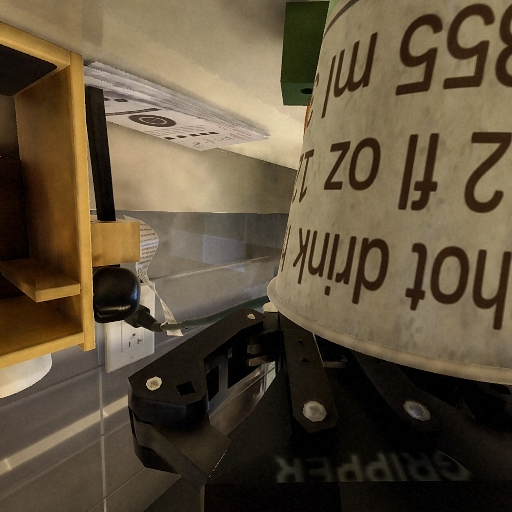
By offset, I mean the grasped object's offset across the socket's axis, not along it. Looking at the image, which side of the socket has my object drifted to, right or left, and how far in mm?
Right, 2.6 mm

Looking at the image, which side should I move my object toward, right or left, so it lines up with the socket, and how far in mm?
Left, 2.6 mm

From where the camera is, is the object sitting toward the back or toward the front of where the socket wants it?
back
